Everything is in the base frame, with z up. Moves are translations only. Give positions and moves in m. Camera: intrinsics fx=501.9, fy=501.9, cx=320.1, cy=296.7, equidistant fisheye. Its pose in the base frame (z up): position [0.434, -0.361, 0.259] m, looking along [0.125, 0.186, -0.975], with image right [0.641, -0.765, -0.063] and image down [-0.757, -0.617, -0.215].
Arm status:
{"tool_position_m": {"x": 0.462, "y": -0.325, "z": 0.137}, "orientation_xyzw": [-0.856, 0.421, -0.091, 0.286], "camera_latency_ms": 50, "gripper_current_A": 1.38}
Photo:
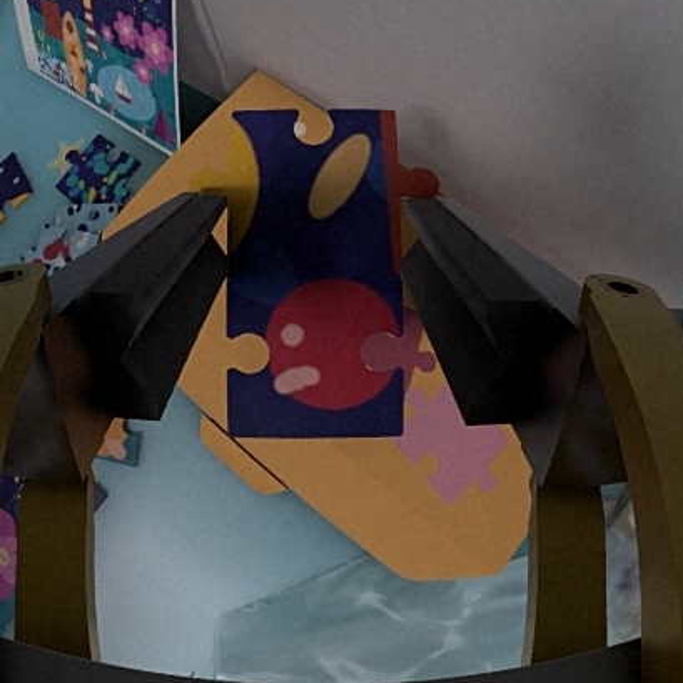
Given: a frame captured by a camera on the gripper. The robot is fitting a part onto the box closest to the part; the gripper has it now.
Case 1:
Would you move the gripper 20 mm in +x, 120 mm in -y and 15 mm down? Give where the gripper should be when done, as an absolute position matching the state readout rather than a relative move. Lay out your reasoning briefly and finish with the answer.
Now at {"x": 0.462, "y": -0.325, "z": 0.137}
Move by {"x": 0.020, "y": -0.120, "z": -0.015}
x: 0.462 + 0.020 = 0.482
y: -0.325 - 0.120 = -0.445
z: 0.137 - 0.015 = 0.122
Final answer: {"x": 0.482, "y": -0.445, "z": 0.122}

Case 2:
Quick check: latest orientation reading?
[-0.856, 0.421, -0.091, 0.286]
